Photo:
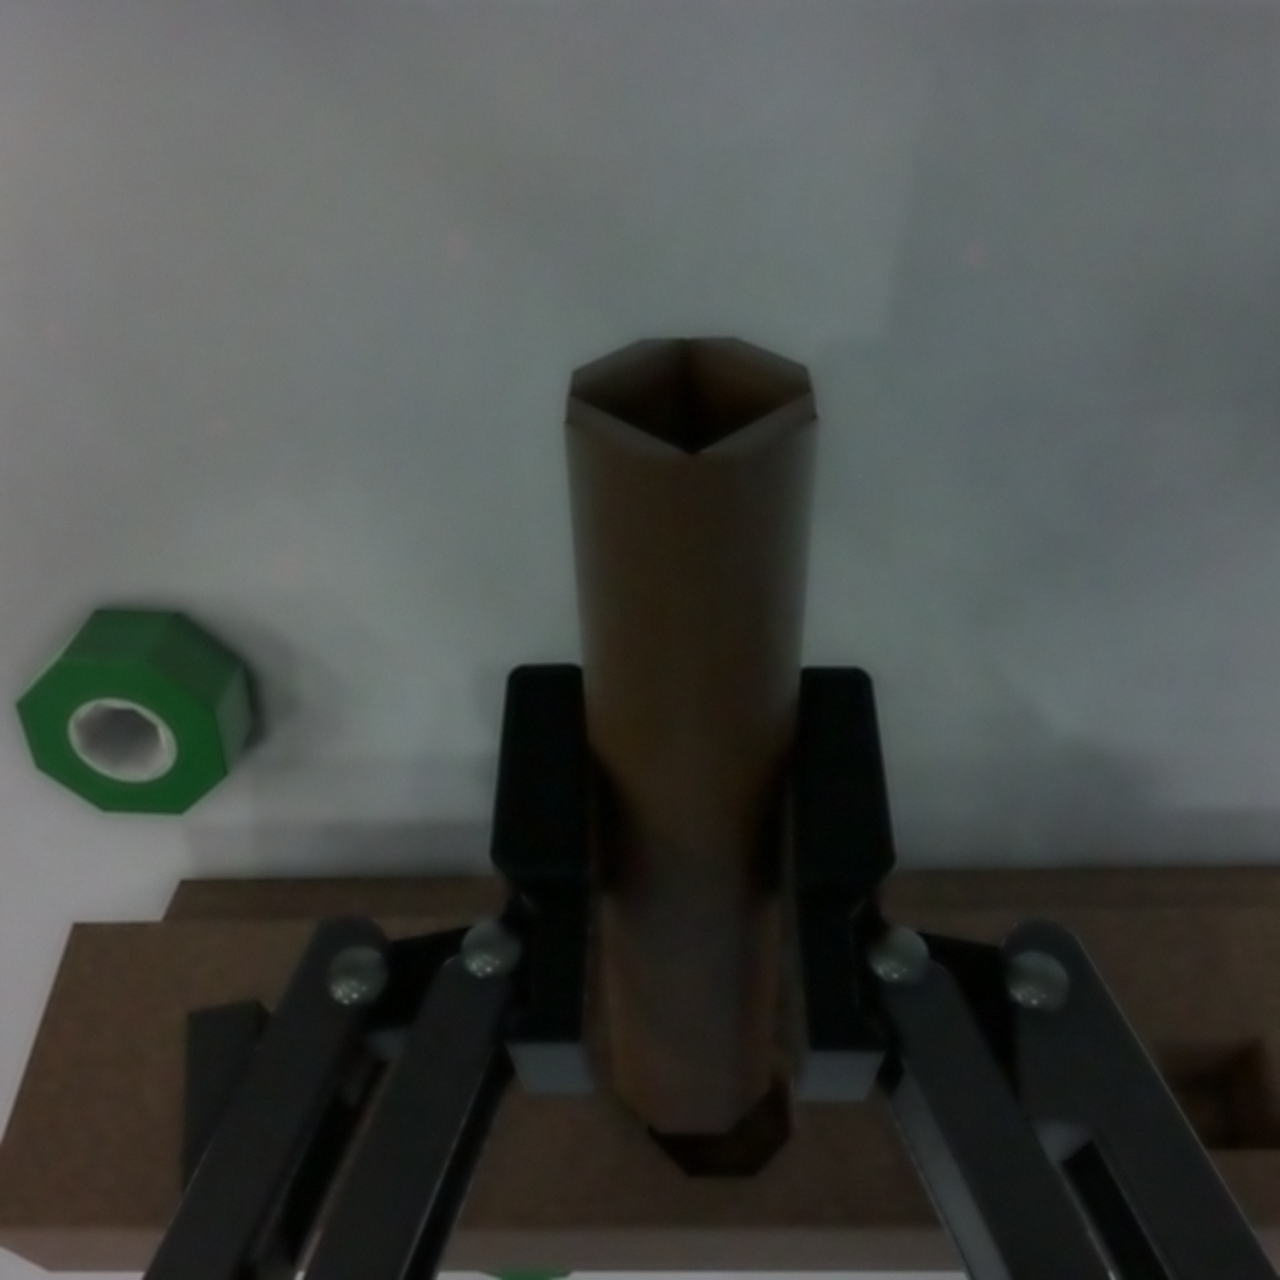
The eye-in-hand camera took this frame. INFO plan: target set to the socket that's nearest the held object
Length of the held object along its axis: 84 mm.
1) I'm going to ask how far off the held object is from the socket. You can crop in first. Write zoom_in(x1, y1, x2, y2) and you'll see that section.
zoom_in(470, 680, 1070, 1280)
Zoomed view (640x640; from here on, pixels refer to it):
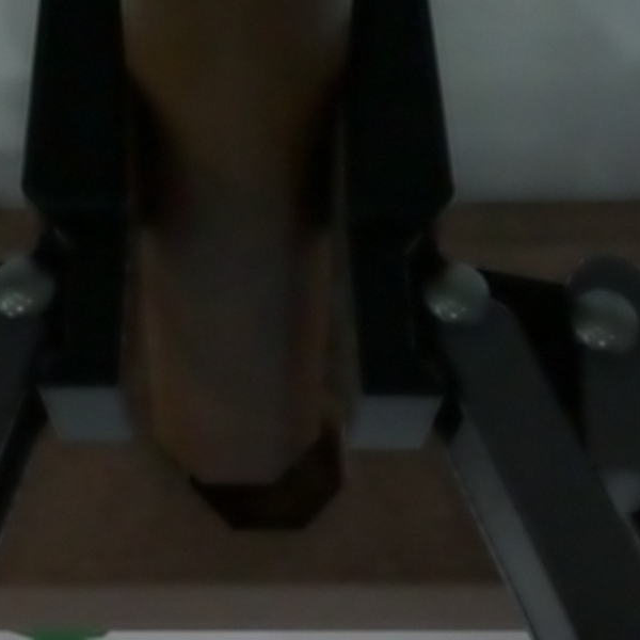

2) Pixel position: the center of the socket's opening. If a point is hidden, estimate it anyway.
(265, 443)

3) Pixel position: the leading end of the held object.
(236, 408)

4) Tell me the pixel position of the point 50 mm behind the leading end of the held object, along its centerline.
(235, 69)

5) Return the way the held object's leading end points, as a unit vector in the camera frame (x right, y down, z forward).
[0.03, 0.77, 0.64]

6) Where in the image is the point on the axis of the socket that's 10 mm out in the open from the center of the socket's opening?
(266, 410)

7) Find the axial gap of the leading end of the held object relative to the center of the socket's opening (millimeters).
5.4 mm

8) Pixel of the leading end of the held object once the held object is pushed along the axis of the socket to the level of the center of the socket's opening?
(236, 426)

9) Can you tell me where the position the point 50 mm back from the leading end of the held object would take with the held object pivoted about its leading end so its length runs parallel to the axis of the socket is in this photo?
(229, 173)

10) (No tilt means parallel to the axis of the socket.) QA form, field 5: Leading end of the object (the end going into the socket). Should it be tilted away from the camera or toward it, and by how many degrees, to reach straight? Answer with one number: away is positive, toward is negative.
11.6°

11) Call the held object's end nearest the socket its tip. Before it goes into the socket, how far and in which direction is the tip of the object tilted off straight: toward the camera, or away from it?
11.6° toward the camera

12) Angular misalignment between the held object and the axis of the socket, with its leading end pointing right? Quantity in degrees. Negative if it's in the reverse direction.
-0.5

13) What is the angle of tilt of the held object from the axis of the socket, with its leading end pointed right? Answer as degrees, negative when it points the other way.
-0.5

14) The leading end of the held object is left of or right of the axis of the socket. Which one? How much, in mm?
left, 3.2 mm

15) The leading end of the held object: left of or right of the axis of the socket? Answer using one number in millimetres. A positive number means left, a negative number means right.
3.2

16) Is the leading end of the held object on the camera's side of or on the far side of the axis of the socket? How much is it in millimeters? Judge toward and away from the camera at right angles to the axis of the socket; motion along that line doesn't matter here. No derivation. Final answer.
far side, 1.8 mm

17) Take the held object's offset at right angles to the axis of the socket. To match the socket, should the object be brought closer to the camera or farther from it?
Closer
